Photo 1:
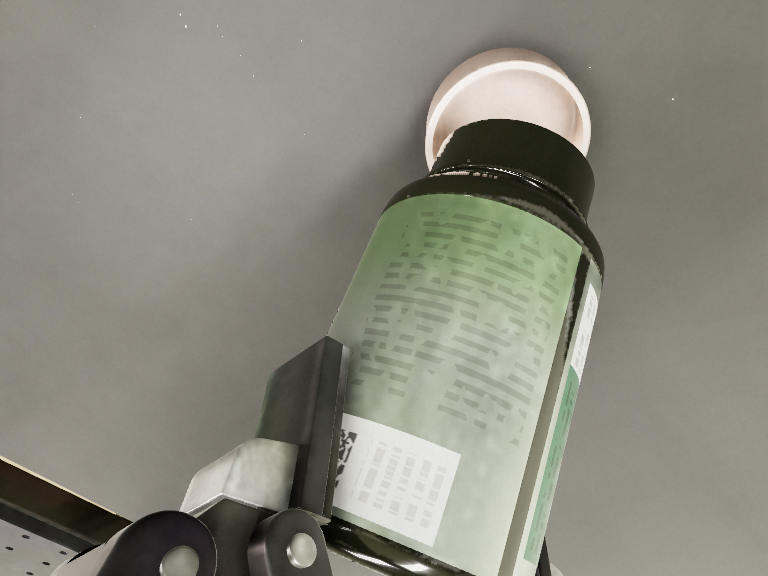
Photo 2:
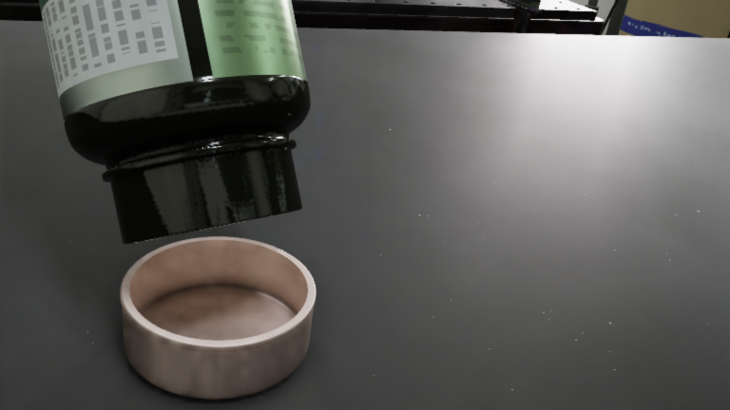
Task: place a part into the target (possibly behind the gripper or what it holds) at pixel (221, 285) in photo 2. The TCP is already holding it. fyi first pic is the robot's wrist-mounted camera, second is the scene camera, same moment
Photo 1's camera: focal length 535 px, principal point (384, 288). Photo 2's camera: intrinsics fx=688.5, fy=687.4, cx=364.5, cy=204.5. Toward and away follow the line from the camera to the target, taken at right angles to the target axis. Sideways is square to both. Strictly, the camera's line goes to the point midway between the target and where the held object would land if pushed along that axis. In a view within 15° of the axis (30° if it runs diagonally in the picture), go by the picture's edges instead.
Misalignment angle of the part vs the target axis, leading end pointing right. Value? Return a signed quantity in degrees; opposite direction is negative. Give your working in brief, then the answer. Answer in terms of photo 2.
Leading end at (215, 226)
50 mm back along its center line: (178, 43)
If it were straight, that would be at (217, 42)
The difference has a component of 42.7 px left
At about 4.09 px/mm, that's 42.7 / 4.09 = 10.4 mm
Its back end leans asin(10.4 / 50) = 12° that way, so its leading end points right
Answer: +12
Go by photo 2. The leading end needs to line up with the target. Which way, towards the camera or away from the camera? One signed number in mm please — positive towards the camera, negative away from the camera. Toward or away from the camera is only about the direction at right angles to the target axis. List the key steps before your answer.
Photo 2: leading end at (215, 226), target at (221, 285)
Photo 1: leading end at (512, 177), target at (506, 145)
Let g be the gap along the axis, d the offset away from photo 2's camera, and s the offset to the right in photo 2
s ≈ -1.8 mm
In photo 2 it looks 16.0 mm out along the axis: 0.82 g + 0.57 d = 16.0
In photo 1 it looks -0.8 mm across the axis (right is positive): -0.99 d - 0.13 s = -0.8
Solving: g = 18.8 mm, d = 1.0 mm
Answer: +1.0
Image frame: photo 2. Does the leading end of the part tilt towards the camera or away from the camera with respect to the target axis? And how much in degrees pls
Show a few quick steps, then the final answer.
If it were straight, the part would be seen about 60° from end-on
It's seen about 89° from end-on
Its back end leans 89 - 60 = 29° away from the camera, so its leading end points towards the camera
Answer: towards, 29°
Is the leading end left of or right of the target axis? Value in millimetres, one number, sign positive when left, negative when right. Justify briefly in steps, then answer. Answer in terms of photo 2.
Leading end at (215, 226), target at (221, 285)
Gap along the axis ≈ 18.7 mm
Pushed straight in, it lands at (214, 283)
Its miss has a component of 6.6 px left
Scale that way ≈ 3.63 px/mm
Offset = 6.6 / 3.63 = 1.8 mm
Answer: +1.8
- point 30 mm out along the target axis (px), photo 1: (519, 188)
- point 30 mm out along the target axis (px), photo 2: (223, 191)
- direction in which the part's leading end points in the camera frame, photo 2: [0.19, 0.98, 0.02]
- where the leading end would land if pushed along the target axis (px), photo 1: (505, 151)
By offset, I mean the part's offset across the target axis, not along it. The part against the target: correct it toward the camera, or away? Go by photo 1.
toward the camera
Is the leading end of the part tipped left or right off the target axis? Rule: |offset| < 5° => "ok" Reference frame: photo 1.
right
